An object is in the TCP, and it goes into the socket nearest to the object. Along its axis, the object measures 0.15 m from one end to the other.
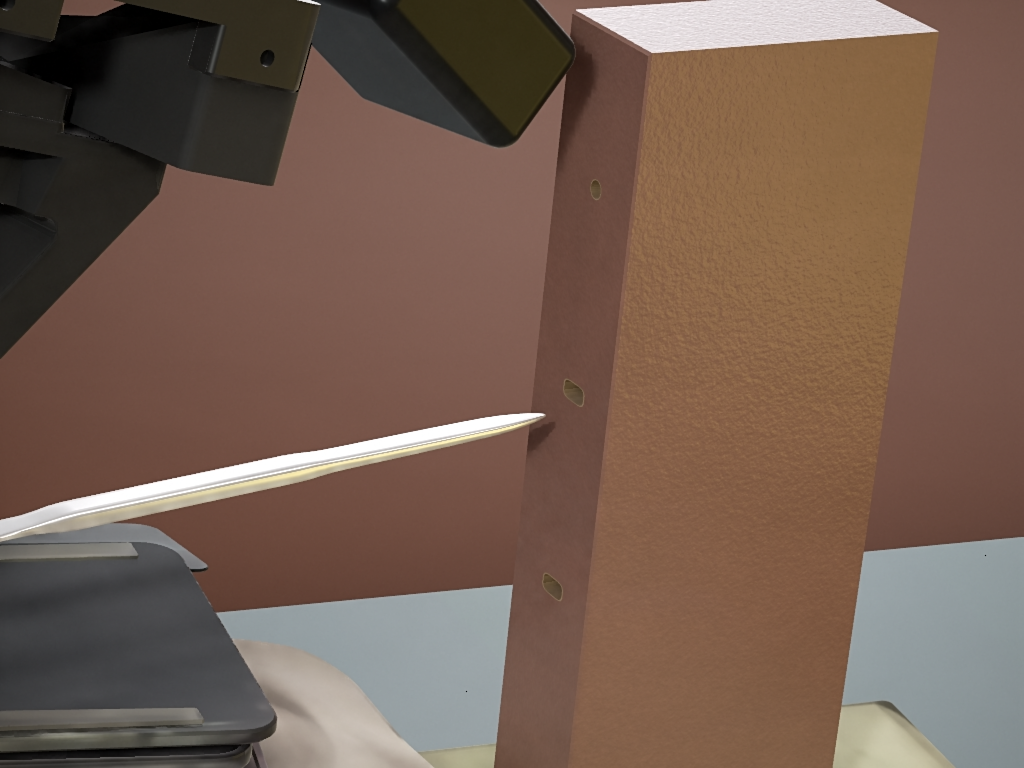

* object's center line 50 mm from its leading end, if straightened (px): (289, 448)
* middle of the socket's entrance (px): (573, 392)
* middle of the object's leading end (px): (544, 414)
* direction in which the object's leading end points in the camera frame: [0.79, -0.16, 0.59]
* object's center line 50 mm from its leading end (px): (309, 465)
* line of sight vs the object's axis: 54°
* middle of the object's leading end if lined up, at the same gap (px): (542, 396)
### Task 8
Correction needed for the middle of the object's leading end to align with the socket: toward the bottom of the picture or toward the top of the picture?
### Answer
up
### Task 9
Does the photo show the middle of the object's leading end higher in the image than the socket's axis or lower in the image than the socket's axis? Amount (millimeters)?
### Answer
lower, 3.2 mm
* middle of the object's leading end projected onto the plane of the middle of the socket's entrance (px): (575, 410)
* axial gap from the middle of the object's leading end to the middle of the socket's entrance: 6.4 mm
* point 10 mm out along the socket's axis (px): (524, 399)
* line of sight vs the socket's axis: 60°
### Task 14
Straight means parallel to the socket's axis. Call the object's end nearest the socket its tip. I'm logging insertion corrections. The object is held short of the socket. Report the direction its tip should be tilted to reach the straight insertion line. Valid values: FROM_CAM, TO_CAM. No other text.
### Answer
TO_CAM
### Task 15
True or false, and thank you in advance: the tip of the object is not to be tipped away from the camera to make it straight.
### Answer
True
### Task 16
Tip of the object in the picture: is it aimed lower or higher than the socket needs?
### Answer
higher
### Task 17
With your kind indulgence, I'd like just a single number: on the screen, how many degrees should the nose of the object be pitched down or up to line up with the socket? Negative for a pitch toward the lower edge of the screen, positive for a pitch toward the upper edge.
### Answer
-4°
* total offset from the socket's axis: 3.2 mm
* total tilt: 8°
